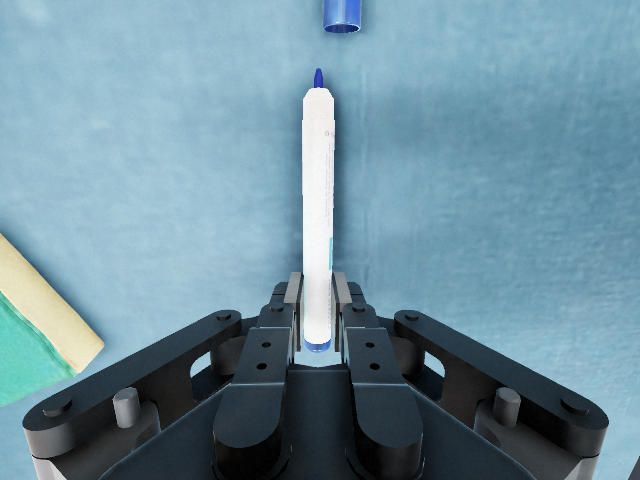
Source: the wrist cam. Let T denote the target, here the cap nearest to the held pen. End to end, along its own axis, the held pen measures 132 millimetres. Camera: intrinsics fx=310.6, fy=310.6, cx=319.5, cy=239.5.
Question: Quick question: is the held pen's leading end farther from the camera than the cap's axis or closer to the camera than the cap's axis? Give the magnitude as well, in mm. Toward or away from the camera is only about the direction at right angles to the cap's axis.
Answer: Farther, 1.5 mm
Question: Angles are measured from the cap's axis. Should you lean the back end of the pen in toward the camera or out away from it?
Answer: away
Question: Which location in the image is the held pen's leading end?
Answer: [318, 68]
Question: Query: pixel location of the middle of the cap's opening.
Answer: [341, 28]
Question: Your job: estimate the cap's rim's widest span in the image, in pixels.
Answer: 35 px
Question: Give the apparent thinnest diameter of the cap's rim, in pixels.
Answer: 9 px
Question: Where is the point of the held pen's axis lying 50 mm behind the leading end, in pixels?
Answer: [318, 189]
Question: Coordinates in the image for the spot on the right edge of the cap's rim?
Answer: [358, 28]
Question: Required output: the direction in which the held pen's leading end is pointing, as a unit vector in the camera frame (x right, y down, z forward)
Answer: [0.01, -0.97, -0.25]
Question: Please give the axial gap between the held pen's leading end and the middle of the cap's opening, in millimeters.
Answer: 13.8 mm
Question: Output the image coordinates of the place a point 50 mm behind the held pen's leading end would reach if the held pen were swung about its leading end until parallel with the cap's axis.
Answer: [318, 187]
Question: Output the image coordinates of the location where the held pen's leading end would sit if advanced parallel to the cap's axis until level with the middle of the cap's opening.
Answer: [318, 30]
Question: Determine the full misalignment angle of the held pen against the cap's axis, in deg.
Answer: 7°
